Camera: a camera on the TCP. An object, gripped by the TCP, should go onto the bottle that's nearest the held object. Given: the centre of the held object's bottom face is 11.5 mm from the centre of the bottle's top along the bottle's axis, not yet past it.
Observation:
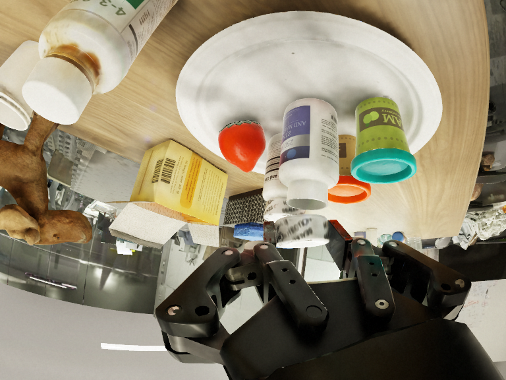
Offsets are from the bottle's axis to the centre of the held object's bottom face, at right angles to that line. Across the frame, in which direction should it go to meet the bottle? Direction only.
right

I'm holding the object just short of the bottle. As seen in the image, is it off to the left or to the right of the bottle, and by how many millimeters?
To the left, 3.5 mm

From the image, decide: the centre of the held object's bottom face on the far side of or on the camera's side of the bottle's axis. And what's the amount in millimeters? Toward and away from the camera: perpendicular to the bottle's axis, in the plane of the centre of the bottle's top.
Hard to tell from this view: probably between 7.0 mm to the camera's side and 4.0 mm to the far side. I'd look again from closer, or from another side.

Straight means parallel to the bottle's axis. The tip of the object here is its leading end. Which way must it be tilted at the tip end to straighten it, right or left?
right

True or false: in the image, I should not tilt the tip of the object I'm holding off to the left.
True

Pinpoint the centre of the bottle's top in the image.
(307, 204)

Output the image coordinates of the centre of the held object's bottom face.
(300, 220)

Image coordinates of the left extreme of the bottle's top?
(285, 203)

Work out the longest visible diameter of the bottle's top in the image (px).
42

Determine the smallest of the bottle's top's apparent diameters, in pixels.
12

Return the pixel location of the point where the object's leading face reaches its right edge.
(327, 218)

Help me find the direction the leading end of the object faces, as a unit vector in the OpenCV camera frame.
[-0.01, -0.93, 0.35]

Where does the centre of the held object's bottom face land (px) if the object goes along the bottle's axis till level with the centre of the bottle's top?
(302, 205)

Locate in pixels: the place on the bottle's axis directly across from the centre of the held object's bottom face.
(305, 220)

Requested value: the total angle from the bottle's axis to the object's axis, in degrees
9

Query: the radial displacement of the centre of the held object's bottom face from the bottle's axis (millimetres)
3.9
